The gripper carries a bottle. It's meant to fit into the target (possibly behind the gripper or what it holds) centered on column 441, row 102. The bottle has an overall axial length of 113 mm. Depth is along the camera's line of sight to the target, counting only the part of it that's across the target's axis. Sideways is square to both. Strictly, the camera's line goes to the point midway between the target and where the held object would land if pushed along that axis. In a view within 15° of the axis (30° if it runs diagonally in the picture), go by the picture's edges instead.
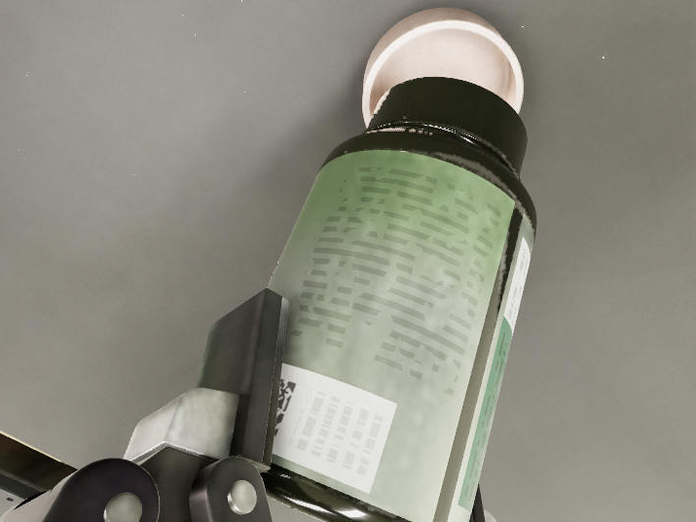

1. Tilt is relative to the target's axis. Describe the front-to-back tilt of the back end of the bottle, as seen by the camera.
Leaning away from the camera
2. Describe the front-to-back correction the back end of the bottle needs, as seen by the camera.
Leaning toward the camera
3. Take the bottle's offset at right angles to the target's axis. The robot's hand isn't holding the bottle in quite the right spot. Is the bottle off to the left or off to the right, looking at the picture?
It's off to the left.
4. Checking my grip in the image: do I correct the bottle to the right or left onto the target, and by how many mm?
Right, 0.8 mm
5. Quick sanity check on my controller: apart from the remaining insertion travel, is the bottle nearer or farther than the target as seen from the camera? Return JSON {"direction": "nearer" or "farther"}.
{"direction": "farther"}
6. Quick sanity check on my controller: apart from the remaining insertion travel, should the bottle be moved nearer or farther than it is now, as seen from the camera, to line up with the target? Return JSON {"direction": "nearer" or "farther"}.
{"direction": "nearer"}
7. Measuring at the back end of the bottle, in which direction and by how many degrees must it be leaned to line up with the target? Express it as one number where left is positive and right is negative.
-27°
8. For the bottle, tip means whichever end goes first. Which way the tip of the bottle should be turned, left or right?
It should be turned to the left.
